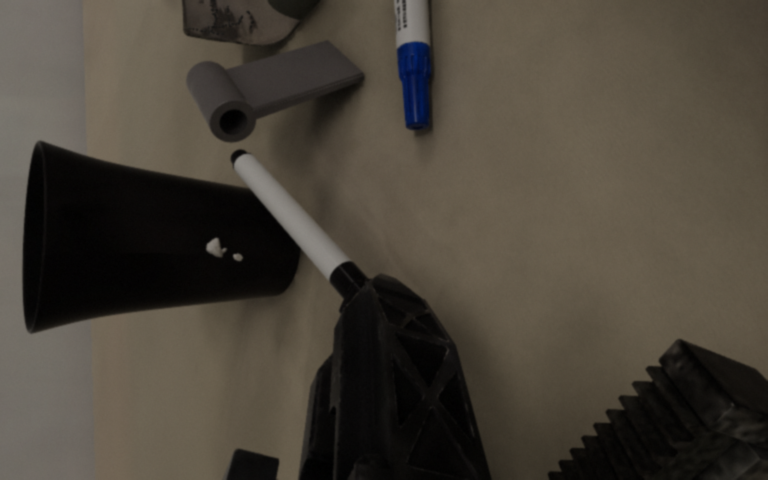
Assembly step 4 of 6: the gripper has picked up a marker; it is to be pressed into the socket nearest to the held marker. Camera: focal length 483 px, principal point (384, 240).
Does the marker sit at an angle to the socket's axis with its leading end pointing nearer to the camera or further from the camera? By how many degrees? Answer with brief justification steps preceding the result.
If it were straight, the marker would be seen about 36° from end-on
It's seen about 39° from end-on
Its rear end leans 39 - 36 = 3° further from the camera, so its leading end points nearer to the camera
Final answer: Nearer, 3°
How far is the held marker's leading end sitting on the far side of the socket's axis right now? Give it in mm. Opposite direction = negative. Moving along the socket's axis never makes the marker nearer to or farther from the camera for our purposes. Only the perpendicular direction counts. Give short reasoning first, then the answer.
Leading end at (238, 157), socket at (233, 122)
Gap along the axis ≈ 29.6 mm
Pushed straight in, it lands at (217, 120)
Its miss has a component of 9.8 px nearer to the camera
Scale that way ≈ 2.13 px/mm
Offset = 9.8 / 2.13 = 4.6 mm
Final answer: -4.6
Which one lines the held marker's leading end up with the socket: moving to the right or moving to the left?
Right
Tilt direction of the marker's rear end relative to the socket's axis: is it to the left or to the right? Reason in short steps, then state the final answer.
Leading end at (238, 157)
50 mm back along its center line: (306, 232)
If it were straight, that would be at (287, 239)
The difference has a component of 19.6 px to the right
At about 3.11 px/mm, that's 19.6 / 3.11 = 6.3 mm
Its rear end leans asin(6.3 / 50) = 7° that way, so its leading end points to the left
Final answer: Right
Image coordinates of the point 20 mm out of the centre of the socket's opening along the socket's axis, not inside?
(248, 146)
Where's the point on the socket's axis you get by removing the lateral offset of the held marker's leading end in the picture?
(256, 158)
